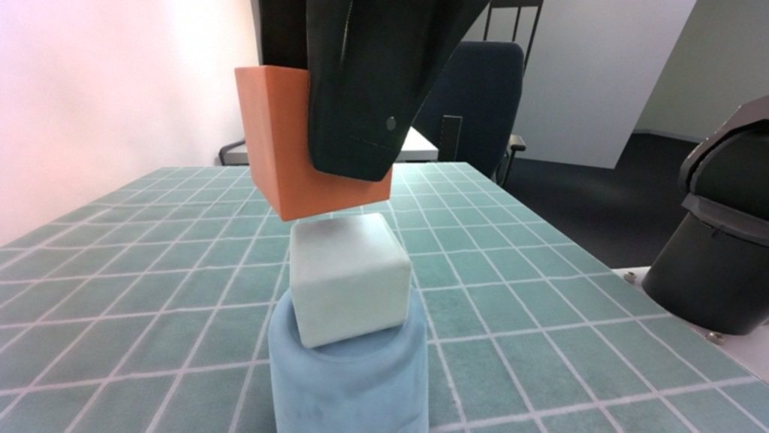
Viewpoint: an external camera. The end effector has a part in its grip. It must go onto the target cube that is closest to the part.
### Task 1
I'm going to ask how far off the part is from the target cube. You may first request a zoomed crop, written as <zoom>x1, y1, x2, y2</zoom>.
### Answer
<zoom>230, 80, 500, 350</zoom>
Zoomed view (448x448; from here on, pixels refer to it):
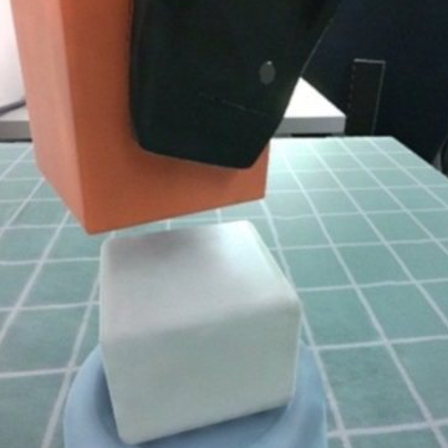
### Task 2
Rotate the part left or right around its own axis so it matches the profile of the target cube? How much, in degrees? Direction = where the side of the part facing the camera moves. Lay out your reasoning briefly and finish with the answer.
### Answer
Across its leading end, its midline runs from [57, 198] to [220, 173]
Matched to the target cube, that would run from [55, 187] to [230, 181]
So it's rolled about 19° right
So: left, 19°
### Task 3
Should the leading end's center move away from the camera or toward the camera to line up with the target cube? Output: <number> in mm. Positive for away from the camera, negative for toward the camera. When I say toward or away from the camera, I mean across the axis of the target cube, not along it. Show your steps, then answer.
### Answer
Leading end at [148, 184], target cube at [192, 264]
Gap along the axis ≈ 10.8 mm
Pushed straight on, it lands at [153, 229]
Its miss has a component of 38.2 px away from the camera
Scale that way ≈ 2.55 px/mm
Offset = 38.2 / 2.55 = 15.0 mm
So: -15.0
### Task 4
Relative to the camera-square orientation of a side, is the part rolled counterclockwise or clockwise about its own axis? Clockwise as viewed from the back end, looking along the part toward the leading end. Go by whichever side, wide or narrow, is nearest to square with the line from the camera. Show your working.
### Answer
Across its leading end, its midline runs from [57, 198] to [220, 173]
Square to the camera, that would run from [56, 185] to [231, 183]
So it's rolled about 23° counterclockwise
So: counterclockwise
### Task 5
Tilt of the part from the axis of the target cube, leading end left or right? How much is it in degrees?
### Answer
left, 4°
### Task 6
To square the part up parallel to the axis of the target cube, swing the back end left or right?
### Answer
left
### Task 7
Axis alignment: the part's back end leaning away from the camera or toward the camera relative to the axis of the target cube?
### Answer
away
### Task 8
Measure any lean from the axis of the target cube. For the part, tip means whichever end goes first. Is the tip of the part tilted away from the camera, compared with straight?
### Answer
No
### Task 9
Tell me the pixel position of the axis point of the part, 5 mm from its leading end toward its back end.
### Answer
[147, 161]
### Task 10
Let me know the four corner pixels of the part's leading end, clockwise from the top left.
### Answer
[36, 169], [184, 152], [266, 199], [87, 238]
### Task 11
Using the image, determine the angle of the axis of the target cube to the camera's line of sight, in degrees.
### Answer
56°
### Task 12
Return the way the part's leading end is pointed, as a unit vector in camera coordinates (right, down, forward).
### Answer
[-0.08, 0.89, 0.44]
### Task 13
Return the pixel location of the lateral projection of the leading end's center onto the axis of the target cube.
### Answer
[189, 214]
